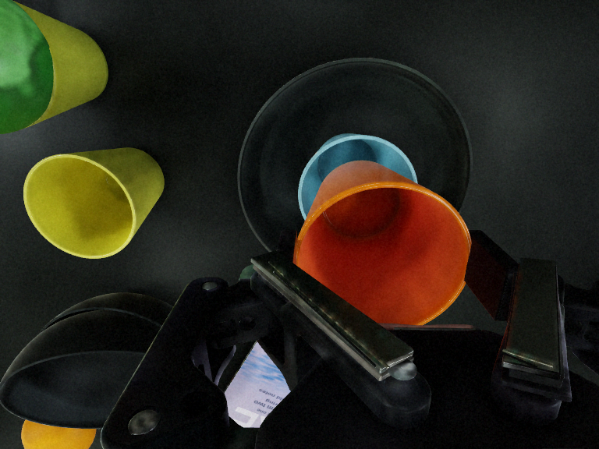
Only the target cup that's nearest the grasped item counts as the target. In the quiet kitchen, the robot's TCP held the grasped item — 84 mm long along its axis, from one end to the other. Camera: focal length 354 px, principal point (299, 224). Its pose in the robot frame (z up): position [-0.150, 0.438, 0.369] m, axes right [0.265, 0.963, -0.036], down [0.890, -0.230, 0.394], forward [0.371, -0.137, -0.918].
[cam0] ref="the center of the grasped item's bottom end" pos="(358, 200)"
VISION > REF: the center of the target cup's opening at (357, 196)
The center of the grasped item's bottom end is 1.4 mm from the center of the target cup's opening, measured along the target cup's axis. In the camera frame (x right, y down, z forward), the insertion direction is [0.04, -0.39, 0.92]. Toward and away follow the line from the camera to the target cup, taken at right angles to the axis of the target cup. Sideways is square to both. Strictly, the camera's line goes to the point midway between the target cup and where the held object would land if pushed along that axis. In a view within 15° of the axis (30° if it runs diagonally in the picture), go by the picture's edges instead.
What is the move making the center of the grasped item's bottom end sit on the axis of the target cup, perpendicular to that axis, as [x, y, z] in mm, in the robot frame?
[-2.9, -0.1, 0.0]

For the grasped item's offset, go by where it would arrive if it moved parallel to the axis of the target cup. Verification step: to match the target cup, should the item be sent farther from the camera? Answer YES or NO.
NO

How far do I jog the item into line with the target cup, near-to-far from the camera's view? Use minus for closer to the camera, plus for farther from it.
-2.9 mm

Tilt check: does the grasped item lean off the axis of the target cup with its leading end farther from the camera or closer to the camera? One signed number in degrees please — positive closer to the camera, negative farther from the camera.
1

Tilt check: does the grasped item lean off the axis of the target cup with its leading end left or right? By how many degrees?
0 degrees

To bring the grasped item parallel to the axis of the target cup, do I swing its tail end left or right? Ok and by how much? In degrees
0 degrees

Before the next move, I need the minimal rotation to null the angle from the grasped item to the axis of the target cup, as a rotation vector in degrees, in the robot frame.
[0, -1, 0]

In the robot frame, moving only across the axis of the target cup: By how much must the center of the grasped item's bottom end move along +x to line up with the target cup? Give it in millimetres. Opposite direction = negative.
-2.9

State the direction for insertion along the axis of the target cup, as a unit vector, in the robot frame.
[0.00, 0.00, -1.00]

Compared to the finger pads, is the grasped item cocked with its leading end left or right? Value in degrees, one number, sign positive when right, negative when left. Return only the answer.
0
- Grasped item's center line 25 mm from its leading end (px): (363, 215)
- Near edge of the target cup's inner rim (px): (338, 143)
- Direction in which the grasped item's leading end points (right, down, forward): [0.04, -0.41, 0.91]
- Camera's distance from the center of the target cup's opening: 23.6 cm
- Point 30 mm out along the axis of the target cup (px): (363, 212)
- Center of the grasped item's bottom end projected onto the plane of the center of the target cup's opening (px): (358, 200)
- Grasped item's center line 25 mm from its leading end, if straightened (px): (363, 214)
